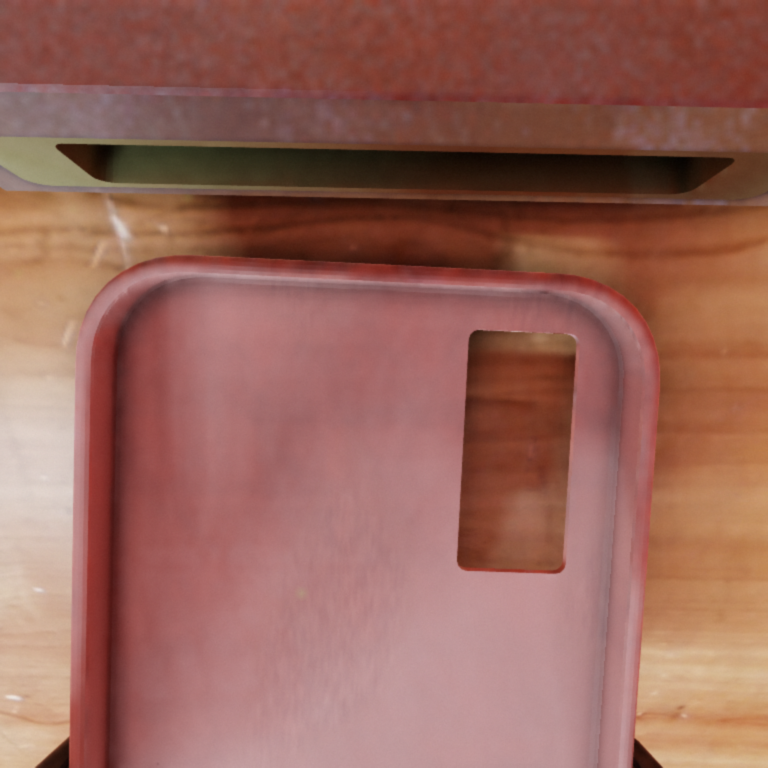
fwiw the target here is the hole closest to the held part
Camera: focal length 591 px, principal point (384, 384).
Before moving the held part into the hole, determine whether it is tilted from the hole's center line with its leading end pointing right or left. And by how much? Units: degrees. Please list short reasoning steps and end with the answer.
Leading end at (376, 268)
50 mm back along its center line: (360, 632)
If it were straight, that would be at (369, 647)
The difference has a component of 10.4 px left
At about 7.43 px/mm, that's 10.4 / 7.43 = 1.4 mm
Its tail end leans asin(1.4 / 50) = 2° that way, so its leading end points right
=> 2° right

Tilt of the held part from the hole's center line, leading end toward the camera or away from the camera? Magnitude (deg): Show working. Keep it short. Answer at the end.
If it were straight, the held part would be seen about 77° from end-on
It's seen about 82° from end-on
Its tail end leans 82 - 77 = 5° away from the camera, so its leading end points toward the camera
=> 5° toward

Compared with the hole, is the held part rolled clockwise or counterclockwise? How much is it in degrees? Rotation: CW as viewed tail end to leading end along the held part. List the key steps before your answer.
Across its leading end, its midline runs from (148, 256) to (599, 279)
Matched to the hole, that would run from (150, 257) to (601, 278)
So it's rolled about 1° clockwise
=> 1° clockwise

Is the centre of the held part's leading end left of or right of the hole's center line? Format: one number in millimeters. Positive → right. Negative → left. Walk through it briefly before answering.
Leading end at (376, 268), hole at (395, 171)
Gap along the axis ≈ 9.3 mm
Pushed straight in, it lands at (377, 199)
Its miss has a component of 17.2 px left
Scale that way ≈ 7.93 px/mm
Offset = 17.2 / 7.93 = 2.2 mm
=> -2.2

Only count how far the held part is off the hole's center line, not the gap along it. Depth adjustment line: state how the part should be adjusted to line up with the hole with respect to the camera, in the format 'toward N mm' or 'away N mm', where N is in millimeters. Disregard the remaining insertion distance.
toward 9.6 mm

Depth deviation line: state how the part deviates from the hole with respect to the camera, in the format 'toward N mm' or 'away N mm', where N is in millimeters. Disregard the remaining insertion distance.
away 9.6 mm
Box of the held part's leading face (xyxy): [132, 250, 615, 283]
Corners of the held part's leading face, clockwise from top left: (132, 250), (615, 274), (585, 283), (162, 262)
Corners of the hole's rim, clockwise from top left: (49, 143), (741, 157), (686, 194), (99, 182)
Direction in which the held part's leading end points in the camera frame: [0.05, -1.00, -0.06]
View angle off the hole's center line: 68°
